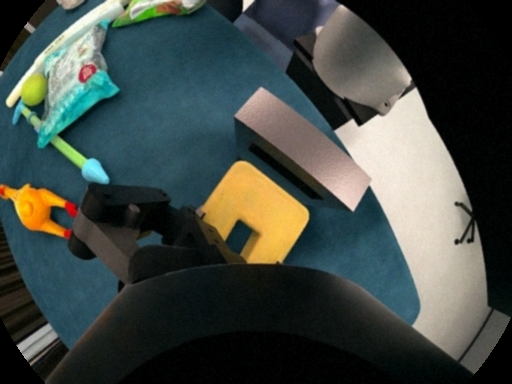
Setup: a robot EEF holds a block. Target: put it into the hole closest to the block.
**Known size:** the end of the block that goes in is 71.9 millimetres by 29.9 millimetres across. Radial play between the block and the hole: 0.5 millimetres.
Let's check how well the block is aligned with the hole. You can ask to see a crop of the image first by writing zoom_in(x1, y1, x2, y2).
zoom_in(180, 110, 370, 300)
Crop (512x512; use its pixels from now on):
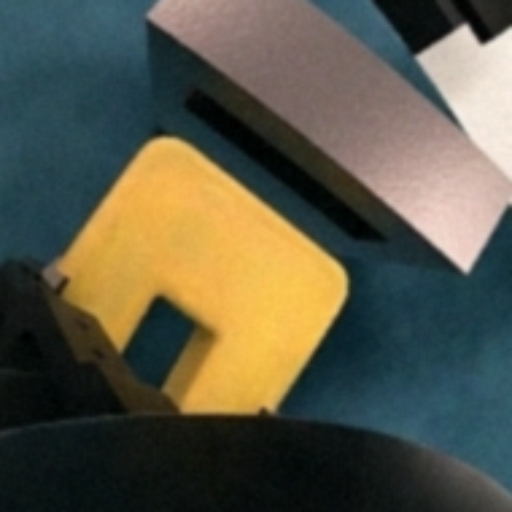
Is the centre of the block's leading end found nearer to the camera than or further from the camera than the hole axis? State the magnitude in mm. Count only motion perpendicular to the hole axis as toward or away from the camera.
Unclear from this view: somewhere between 9.0 mm nearer and 7.0 mm further. A closer look or another angle would help.
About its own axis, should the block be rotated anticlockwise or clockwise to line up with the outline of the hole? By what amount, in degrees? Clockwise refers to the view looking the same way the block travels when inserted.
4 degrees anticlockwise
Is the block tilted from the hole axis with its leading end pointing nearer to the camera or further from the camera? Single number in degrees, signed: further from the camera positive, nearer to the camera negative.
6
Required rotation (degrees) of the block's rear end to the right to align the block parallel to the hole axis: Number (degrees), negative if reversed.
-1
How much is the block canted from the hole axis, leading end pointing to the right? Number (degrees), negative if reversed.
-1
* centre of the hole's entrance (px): x=281, y=168
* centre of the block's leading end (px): x=252, y=207
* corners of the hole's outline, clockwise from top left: x=188, y=81, x=392, y=242, x=354, y=239, x=183, y=106
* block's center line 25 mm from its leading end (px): x=203, y=275
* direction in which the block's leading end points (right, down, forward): [0.58, -0.80, 0.16]
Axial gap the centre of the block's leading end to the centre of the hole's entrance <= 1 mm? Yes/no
no
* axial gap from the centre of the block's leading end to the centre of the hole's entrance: 14.9 mm
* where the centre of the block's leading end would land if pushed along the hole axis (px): x=281, y=168
